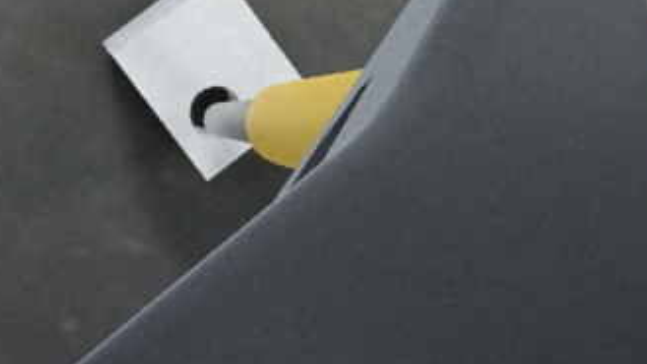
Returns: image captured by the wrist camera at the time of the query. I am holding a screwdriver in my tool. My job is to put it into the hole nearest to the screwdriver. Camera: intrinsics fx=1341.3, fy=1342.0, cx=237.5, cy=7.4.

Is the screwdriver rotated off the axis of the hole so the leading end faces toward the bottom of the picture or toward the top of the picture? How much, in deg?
down, 7°

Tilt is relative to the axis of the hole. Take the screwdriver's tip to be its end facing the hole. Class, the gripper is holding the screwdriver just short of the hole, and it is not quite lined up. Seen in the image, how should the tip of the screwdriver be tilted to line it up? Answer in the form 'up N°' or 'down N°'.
up 7°

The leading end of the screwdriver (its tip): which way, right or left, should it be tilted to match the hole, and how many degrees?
Left, 3°

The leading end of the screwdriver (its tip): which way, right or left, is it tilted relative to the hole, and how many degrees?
Right, 3°

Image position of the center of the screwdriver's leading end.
[220, 119]

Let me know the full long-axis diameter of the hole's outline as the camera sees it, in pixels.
54 px

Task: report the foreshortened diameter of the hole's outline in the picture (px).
52 px

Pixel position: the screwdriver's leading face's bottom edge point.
[220, 136]

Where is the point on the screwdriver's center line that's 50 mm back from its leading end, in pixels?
[247, 121]

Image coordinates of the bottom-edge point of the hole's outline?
[216, 139]

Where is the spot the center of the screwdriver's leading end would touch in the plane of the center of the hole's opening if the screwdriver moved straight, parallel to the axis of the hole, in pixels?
[214, 114]

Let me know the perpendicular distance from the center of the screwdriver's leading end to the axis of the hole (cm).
0.05 cm

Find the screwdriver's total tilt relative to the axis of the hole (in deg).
7°
